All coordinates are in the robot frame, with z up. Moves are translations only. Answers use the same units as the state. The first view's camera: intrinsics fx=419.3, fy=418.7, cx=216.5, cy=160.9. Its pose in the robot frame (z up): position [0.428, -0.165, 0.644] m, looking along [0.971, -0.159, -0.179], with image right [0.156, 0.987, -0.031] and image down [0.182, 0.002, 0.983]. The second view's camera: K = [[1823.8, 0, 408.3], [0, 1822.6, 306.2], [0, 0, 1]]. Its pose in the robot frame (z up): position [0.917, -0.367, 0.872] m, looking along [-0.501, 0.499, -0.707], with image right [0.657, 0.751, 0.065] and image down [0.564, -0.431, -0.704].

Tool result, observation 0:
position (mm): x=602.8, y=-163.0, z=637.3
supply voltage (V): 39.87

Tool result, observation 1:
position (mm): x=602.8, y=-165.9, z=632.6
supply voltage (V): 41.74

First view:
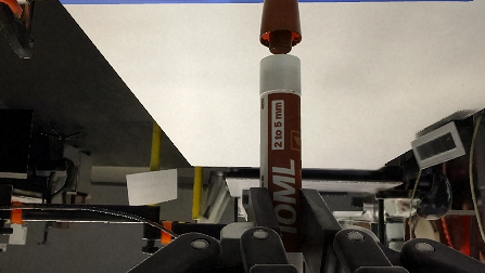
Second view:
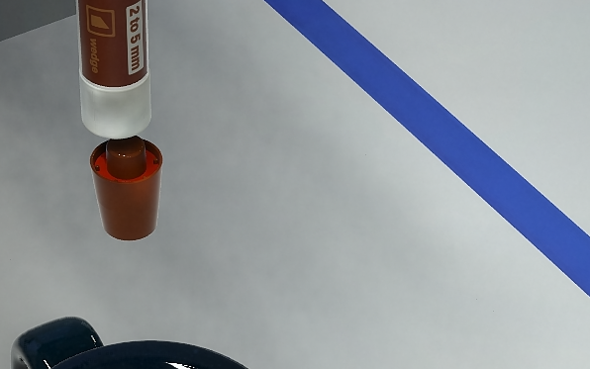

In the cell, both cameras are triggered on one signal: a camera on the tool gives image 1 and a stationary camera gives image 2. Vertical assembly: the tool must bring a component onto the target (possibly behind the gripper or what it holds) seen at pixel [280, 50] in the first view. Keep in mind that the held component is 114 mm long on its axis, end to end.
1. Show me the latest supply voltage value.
41.74 V
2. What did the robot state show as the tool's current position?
x=602.8, y=-165.9, z=632.6
